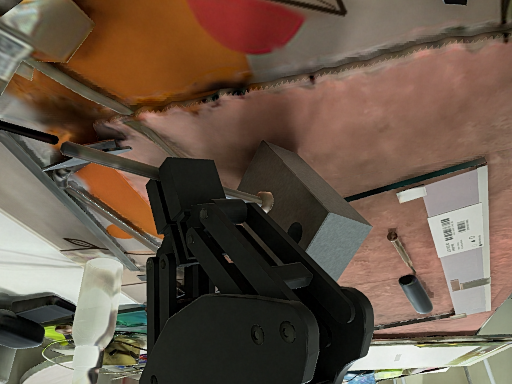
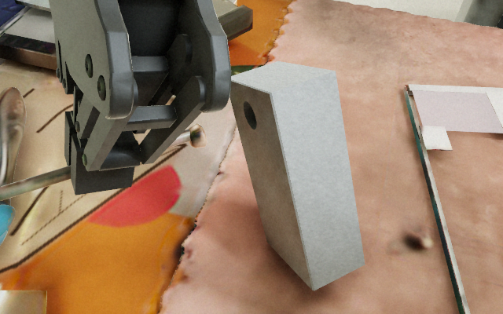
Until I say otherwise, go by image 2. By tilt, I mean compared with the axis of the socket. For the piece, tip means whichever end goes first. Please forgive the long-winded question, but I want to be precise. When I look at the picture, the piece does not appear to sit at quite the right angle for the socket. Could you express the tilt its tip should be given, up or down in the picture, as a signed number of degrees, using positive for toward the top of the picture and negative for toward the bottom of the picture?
+2°

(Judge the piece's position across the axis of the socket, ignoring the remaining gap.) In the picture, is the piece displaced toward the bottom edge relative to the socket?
Yes

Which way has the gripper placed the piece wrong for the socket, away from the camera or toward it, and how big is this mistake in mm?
Away from the camera, 8.9 mm.

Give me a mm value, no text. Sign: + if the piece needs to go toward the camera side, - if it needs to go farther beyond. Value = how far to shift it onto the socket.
8.9
